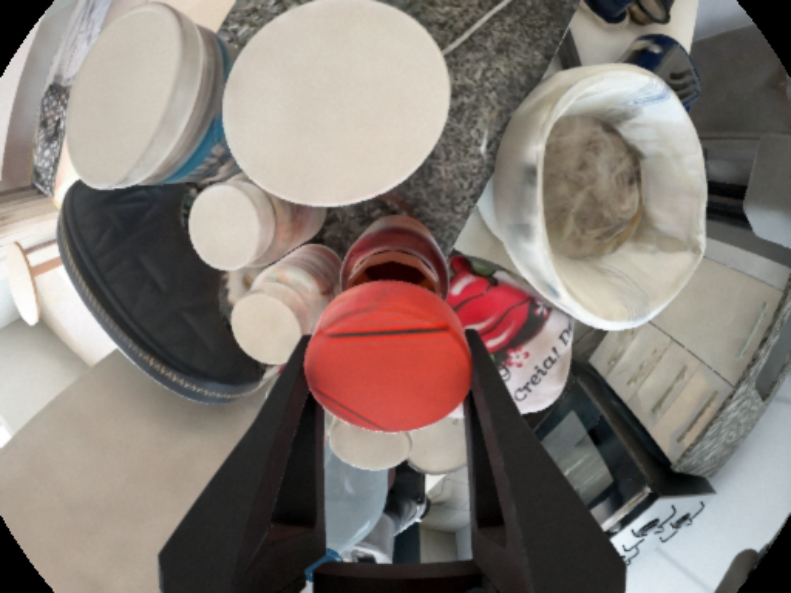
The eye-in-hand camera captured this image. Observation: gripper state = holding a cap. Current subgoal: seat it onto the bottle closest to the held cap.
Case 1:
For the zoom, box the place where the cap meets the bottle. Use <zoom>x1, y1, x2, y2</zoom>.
<zoom>210, 180, 500, 470</zoom>
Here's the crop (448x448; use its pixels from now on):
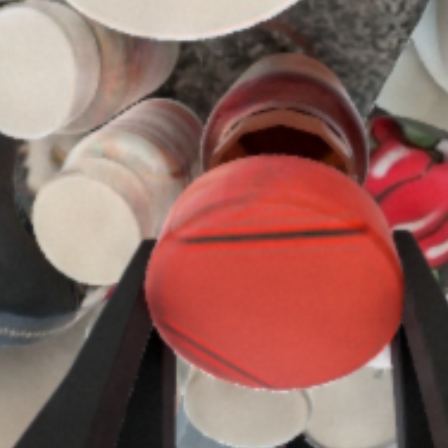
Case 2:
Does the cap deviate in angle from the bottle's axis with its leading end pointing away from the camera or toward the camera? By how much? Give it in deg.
toward, 7.8 deg
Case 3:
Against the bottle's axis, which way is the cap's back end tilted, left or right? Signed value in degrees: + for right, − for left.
1.1
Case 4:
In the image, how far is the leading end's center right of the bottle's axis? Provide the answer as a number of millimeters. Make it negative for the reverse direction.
0.4
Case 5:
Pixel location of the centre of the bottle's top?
(280, 195)
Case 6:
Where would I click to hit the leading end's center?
(276, 258)
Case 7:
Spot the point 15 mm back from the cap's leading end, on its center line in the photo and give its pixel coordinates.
(274, 310)
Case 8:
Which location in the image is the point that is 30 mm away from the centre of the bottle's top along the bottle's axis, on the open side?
(275, 251)
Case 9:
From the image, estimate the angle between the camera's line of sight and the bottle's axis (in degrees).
22.3 deg
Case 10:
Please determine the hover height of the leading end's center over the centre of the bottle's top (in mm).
32.2 mm
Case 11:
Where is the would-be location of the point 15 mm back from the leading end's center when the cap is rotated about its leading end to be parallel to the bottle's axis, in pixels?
(273, 301)
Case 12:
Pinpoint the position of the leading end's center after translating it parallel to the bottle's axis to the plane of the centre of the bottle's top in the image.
(281, 197)
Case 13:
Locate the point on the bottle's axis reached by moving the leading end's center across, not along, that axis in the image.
(274, 256)
